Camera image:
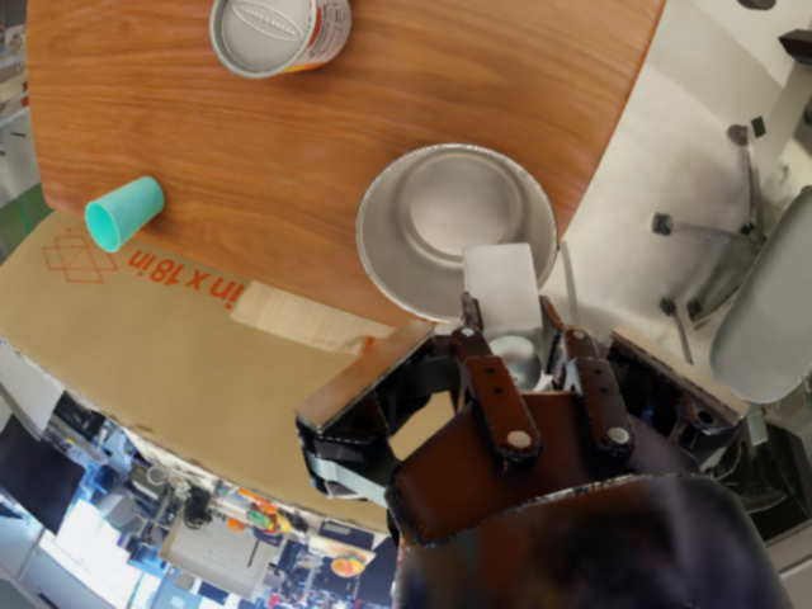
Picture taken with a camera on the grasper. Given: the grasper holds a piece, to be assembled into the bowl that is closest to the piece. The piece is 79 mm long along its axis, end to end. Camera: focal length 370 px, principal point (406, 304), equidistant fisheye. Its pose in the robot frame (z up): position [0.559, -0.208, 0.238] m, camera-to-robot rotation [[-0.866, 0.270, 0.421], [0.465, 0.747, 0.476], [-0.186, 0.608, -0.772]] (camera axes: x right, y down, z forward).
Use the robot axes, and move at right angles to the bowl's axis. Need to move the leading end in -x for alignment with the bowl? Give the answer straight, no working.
No
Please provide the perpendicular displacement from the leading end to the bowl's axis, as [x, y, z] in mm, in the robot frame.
[19.4, -15.1, 0.0]
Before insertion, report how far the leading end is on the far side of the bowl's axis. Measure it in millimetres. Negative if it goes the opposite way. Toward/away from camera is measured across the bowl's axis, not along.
5.4
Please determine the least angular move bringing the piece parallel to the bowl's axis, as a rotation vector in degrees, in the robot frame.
[7, 3, 0]
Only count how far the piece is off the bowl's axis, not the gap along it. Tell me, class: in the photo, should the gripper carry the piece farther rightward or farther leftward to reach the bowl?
It should carry it farther leftward.
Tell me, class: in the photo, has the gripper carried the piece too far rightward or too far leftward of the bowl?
It has carried it too far rightward.
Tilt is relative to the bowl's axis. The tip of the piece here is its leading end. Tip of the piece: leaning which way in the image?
Left
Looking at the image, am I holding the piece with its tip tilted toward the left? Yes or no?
Yes
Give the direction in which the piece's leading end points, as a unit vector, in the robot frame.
[0.05, -0.13, -0.99]
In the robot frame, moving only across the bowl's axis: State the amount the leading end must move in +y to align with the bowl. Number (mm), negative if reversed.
-15.1
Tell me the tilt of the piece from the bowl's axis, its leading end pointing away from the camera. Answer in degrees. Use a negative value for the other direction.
-6
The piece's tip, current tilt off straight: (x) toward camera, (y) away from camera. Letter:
x
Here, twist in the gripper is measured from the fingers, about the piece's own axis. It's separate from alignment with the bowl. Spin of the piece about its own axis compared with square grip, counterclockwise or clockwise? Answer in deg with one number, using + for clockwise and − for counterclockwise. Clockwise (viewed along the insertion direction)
-8
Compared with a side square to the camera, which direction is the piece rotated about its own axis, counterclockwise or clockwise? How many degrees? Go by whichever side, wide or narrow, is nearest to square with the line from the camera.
7° clockwise
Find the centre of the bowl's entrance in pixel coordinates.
(455, 245)
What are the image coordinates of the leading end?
(496, 270)
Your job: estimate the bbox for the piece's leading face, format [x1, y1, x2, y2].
[461, 241, 529, 296]
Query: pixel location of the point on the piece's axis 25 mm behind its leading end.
(501, 301)
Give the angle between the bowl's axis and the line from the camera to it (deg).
29
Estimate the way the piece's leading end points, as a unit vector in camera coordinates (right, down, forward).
[0.08, -0.69, 0.72]
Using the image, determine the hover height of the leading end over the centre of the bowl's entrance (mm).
14.9
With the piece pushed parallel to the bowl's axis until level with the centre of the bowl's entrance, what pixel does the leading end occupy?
(495, 256)
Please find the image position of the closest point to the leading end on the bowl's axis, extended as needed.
(452, 259)
